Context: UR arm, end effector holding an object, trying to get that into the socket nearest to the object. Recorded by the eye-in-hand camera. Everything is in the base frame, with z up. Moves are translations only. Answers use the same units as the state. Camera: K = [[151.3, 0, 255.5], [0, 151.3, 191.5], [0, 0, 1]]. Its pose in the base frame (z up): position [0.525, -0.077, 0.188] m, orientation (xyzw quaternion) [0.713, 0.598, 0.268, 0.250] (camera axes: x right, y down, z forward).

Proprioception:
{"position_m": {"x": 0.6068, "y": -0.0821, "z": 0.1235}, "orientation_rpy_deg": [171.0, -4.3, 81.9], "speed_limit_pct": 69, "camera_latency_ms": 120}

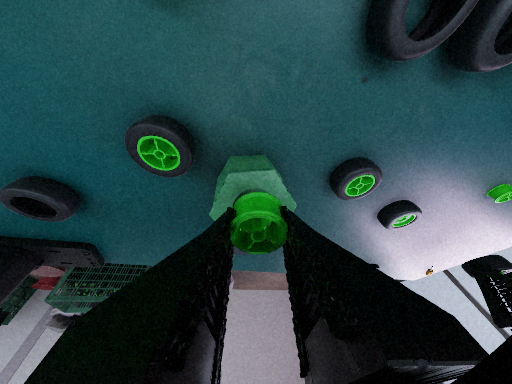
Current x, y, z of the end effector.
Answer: {"x": 0.6068, "y": -0.0821, "z": 0.1235}
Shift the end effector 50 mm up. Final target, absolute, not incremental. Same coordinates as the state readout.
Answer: {"x": 0.6068, "y": -0.0821, "z": 0.1735}
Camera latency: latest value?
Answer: 120 ms
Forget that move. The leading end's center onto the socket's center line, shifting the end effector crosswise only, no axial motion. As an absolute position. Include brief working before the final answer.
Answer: Now at {"x": 0.6068, "y": -0.0821, "z": 0.1235}
Move by {"x": 0.0043, "y": -0.0009, "z": 0.0026}
x: 0.6068 + 0.0043 = 0.6111
y: -0.0821 - 0.0009 = -0.0830
z: 0.1235 + 0.0026 = 0.1261
Final answer: {"x": 0.6111, "y": -0.0830, "z": 0.1261}
